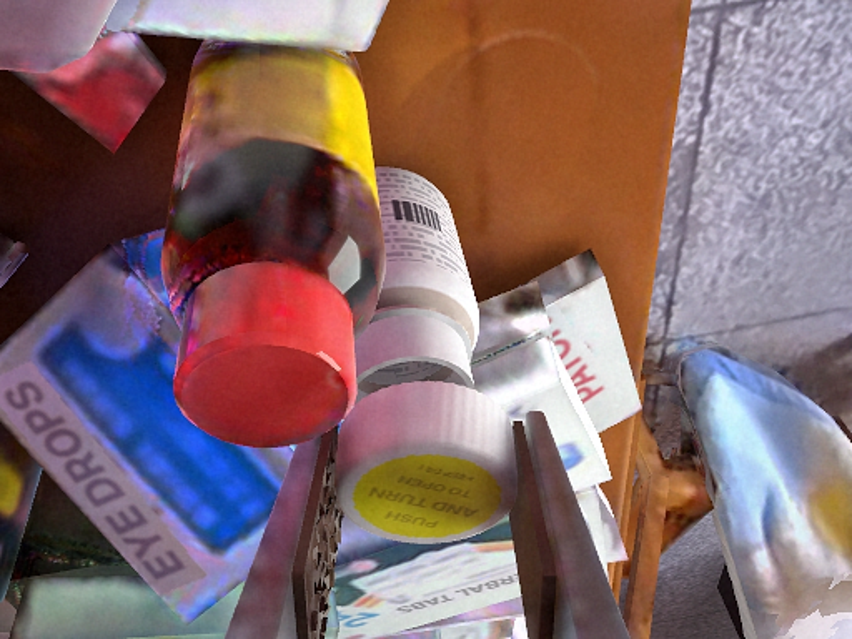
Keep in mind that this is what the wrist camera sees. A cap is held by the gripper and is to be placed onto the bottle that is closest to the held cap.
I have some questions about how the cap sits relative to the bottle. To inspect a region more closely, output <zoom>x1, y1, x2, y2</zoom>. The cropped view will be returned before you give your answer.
<zoom>280, 280, 560, 560</zoom>
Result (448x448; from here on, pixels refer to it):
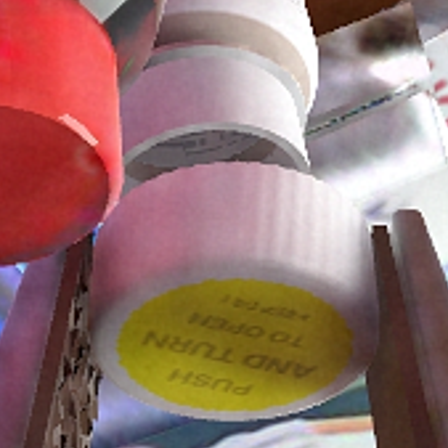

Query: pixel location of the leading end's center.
[233, 253]

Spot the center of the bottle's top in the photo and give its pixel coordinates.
[205, 197]

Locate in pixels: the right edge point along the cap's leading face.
[372, 243]

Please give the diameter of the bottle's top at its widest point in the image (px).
217

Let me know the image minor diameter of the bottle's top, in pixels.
138

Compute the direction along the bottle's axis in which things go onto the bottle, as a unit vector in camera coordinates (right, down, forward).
[-0.14, -0.69, 0.71]

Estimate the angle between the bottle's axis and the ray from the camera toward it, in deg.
50

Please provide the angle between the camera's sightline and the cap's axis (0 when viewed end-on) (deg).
53

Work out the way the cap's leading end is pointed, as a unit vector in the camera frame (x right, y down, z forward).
[-0.01, -0.69, 0.72]

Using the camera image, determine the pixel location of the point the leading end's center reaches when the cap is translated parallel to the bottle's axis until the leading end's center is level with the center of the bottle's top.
[221, 184]

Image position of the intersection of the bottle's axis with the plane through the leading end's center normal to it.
[217, 266]

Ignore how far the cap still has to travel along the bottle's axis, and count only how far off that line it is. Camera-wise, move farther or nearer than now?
Farther

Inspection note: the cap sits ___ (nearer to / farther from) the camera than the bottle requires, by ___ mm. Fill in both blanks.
Nearer to, 2.2 mm

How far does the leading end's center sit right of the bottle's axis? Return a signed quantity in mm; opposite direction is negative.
2.4
